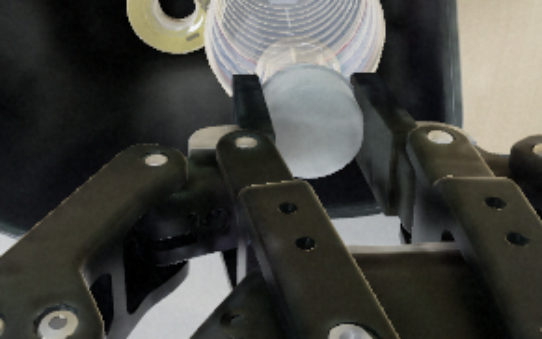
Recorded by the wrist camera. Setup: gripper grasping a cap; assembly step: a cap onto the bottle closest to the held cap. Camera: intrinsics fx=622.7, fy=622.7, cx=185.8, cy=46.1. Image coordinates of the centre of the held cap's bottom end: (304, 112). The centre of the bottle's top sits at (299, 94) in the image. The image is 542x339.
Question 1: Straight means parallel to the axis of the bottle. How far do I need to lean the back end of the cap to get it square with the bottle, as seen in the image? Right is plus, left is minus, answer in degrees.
-7°
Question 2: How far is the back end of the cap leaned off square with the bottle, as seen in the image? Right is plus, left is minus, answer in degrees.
7°
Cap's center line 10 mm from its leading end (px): (310, 130)
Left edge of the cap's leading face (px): (250, 120)
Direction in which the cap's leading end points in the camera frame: [0.00, -0.36, 0.93]
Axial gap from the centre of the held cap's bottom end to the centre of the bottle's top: 11.7 mm
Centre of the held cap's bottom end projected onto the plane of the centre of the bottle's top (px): (301, 93)
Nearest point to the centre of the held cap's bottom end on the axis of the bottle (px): (302, 114)
